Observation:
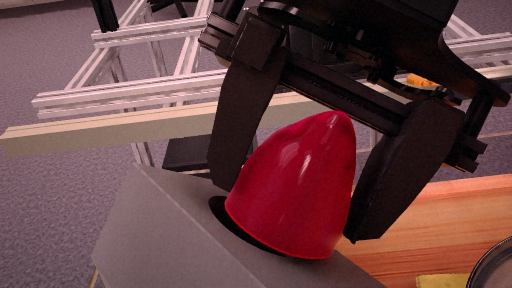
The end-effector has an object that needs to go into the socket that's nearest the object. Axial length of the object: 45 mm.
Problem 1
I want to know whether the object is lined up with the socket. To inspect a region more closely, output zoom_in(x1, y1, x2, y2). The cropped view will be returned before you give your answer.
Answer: zoom_in(160, 20, 420, 280)
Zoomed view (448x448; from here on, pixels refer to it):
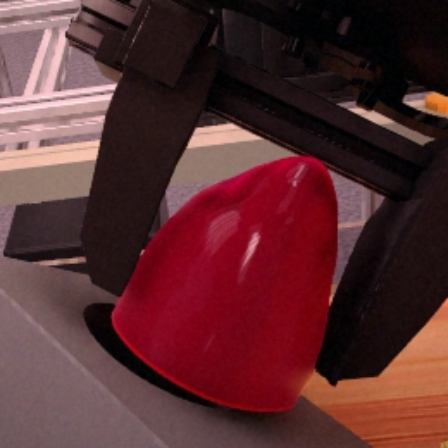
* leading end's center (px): (200, 358)
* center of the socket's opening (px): (177, 356)
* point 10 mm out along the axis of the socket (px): (199, 312)
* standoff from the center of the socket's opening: 2 mm
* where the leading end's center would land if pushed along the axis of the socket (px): (196, 367)

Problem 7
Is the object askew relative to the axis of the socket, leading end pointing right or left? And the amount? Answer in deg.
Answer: 0 deg
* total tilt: 1 deg
